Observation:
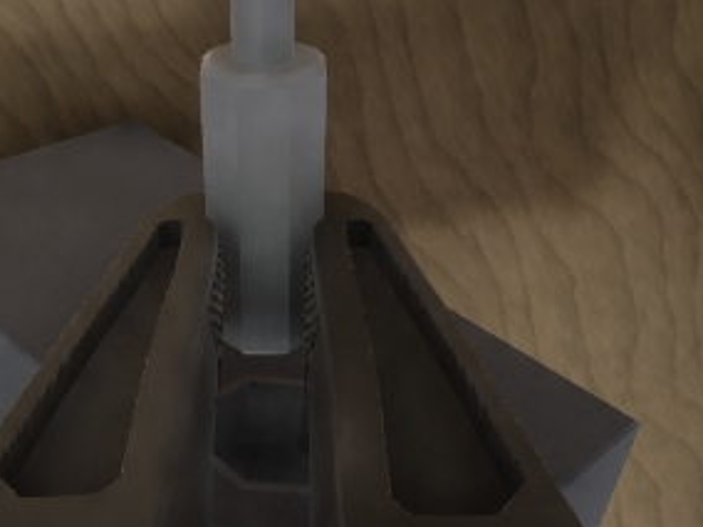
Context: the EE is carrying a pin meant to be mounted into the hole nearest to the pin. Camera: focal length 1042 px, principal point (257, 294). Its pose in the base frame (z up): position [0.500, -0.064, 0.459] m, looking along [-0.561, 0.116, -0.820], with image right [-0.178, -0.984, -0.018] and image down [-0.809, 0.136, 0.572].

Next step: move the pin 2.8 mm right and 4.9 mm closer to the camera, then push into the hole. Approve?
Not yet. Swing the pin's back end 6° right, pivoting on its leading end. Then make that move, and push it straight in.
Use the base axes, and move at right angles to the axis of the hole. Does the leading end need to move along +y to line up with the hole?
No
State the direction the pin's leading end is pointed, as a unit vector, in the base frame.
[-0.99, 0.16, 0.04]
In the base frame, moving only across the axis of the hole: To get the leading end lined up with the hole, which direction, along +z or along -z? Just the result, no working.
+z
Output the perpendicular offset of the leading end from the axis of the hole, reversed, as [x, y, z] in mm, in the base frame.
[-0.6, -2.3, 5.1]
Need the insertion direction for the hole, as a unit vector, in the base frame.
[-0.96, 0.27, 0.00]
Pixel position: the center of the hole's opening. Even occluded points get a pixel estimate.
(277, 430)
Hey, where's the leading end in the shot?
(266, 327)
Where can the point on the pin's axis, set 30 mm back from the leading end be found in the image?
(263, 73)
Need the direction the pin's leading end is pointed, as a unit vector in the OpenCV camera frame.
[0.01, 0.84, 0.54]
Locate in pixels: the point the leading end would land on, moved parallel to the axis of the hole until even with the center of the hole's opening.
(257, 399)
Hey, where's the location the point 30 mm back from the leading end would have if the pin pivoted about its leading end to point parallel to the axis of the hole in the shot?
(297, 79)
